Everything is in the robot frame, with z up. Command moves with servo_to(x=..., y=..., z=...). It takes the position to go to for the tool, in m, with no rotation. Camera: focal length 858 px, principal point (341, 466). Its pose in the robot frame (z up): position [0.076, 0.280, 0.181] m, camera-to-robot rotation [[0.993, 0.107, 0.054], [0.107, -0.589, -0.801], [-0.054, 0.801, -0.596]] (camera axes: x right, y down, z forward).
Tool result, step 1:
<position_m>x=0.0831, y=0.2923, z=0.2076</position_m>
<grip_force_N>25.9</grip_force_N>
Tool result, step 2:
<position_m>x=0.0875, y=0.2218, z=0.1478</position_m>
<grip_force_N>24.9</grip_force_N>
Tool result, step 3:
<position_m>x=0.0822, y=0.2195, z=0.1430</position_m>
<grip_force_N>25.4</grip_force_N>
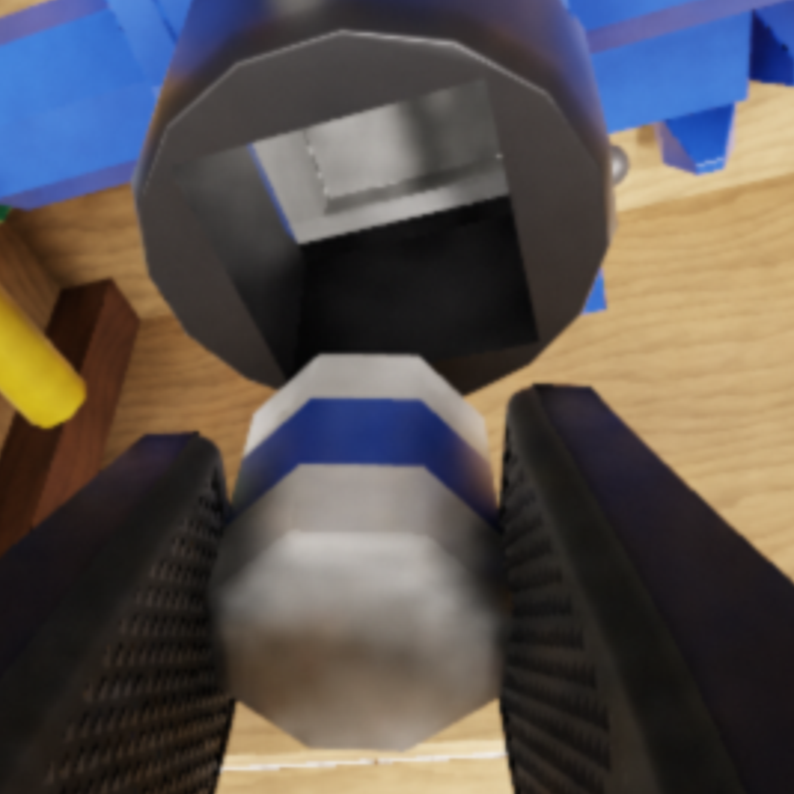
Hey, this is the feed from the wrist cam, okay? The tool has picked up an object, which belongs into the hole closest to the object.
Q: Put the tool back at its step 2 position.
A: servo_to(x=0.0875, y=0.2218, z=0.1478)

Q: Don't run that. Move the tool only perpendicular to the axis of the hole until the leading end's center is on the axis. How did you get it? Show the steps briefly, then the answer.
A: Now at x=0.0822, y=0.2195, z=0.1430
Move by x=-0.0021, y=0.0134, z=0.0000
x: 0.0822 - 0.0021 = 0.0801
y: 0.2195 + 0.0134 = 0.2329
z: 0.1430 + 0.0000 = 0.1430
=> servo_to(x=0.0801, y=0.2329, z=0.1430)
